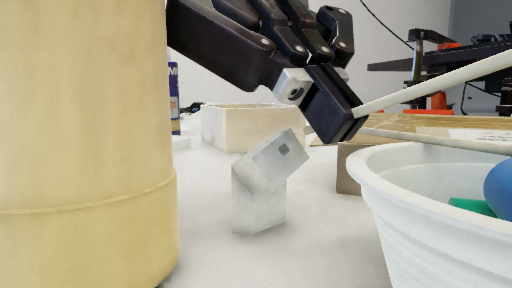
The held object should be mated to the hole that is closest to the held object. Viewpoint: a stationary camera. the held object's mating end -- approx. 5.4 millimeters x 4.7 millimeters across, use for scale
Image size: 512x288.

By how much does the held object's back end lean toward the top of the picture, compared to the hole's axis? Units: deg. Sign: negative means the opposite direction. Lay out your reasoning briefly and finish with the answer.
Leading end at (306,130)
50 mm back along its center line: (379,104)
If it were straight, that would be at (378,102)
The difference has a component of 2.1 px toward the bottom of the picture
At about 2.33 px/mm, that's 2.1 / 2.33 = 0.9 mm
Its back end leans asin(0.9 / 50) = 1° that way, so its leading end points toward the top of the picture
=> -1

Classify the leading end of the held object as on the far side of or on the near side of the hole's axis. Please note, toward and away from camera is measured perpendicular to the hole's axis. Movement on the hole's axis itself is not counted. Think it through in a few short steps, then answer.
Leading end at (306,130), hole at (283,149)
Gap along the axis ≈ 18.4 mm
Pushed straight in, it lands at (287,137)
Its miss has a component of 7.9 px to the far side
Scale that way ≈ 1.35 px/mm
Offset = 7.9 / 1.35 = 5.9 mm
=> far side
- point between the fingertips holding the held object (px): (347,129)
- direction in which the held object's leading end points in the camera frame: [-0.49, 0.19, 0.85]
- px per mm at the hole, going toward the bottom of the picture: 1.7
